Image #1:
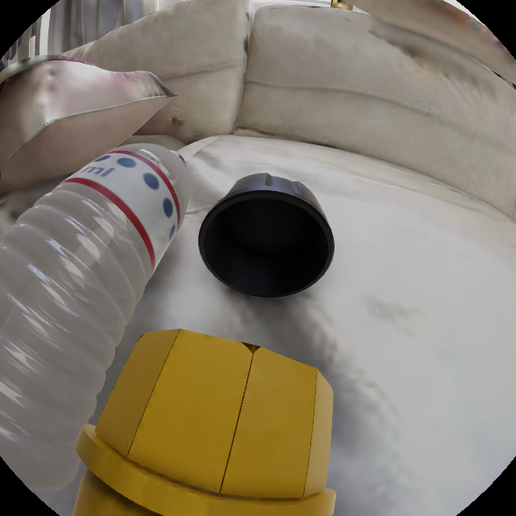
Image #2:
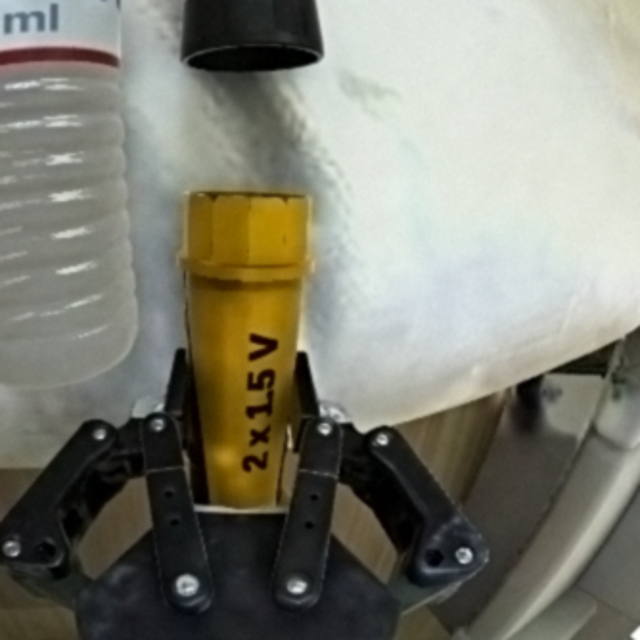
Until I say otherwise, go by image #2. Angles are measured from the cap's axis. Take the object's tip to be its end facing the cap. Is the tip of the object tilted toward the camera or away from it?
away

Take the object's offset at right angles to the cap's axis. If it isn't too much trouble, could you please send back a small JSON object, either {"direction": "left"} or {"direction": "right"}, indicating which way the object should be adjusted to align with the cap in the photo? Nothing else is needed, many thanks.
{"direction": "right"}

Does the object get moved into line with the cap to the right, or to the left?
right

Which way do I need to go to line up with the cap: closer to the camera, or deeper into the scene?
Deeper into the scene.

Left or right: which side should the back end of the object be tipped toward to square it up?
Right

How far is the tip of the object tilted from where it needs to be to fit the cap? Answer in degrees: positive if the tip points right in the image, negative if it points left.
+4°

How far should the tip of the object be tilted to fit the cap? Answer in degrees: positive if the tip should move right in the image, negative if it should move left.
-4°
